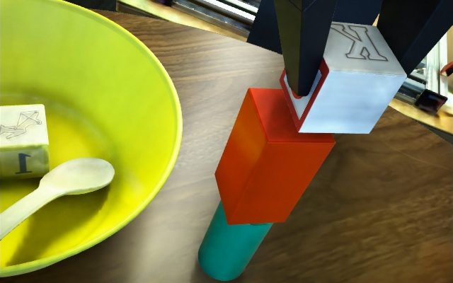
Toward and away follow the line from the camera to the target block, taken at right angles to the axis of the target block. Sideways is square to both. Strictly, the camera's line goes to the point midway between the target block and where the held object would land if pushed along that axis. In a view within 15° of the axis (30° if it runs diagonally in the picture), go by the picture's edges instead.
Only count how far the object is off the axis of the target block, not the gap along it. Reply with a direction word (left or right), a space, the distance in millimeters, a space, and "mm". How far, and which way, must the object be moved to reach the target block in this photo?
left 9.2 mm

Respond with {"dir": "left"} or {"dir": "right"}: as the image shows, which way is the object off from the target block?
{"dir": "right"}

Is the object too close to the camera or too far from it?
Too far
